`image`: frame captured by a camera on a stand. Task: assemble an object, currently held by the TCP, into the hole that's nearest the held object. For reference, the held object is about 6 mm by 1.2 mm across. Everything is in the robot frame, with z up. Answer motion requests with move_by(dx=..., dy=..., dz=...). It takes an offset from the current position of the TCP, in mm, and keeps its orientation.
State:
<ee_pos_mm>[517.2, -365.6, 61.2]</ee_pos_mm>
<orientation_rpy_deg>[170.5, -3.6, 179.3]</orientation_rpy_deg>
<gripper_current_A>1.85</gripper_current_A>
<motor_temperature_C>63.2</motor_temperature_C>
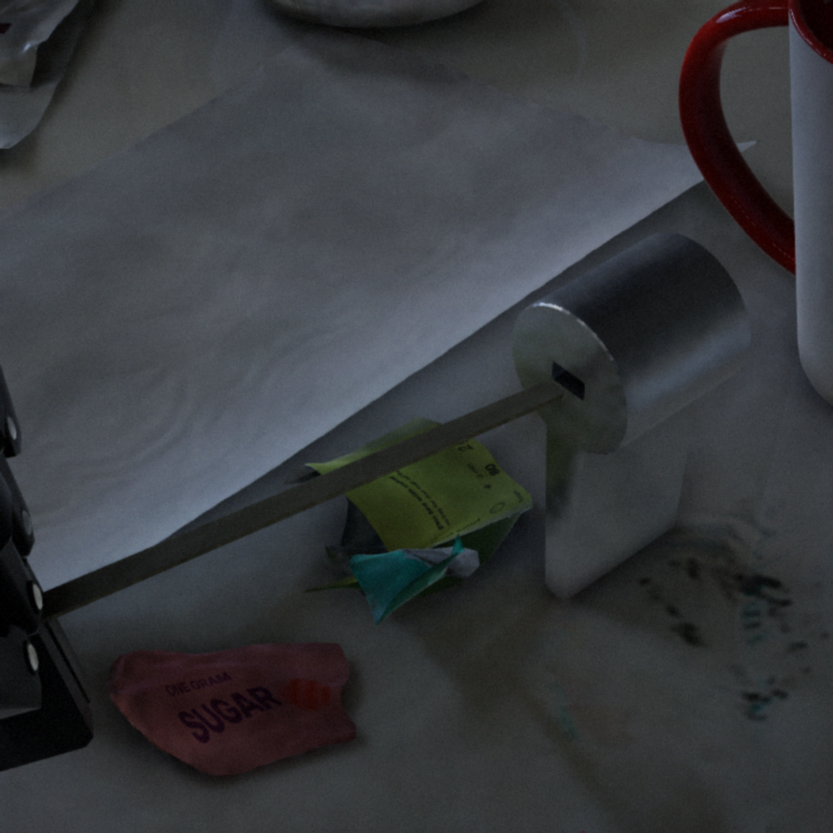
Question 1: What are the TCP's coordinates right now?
[517.2, -365.6, 61.2]
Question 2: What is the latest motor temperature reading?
63.2 C
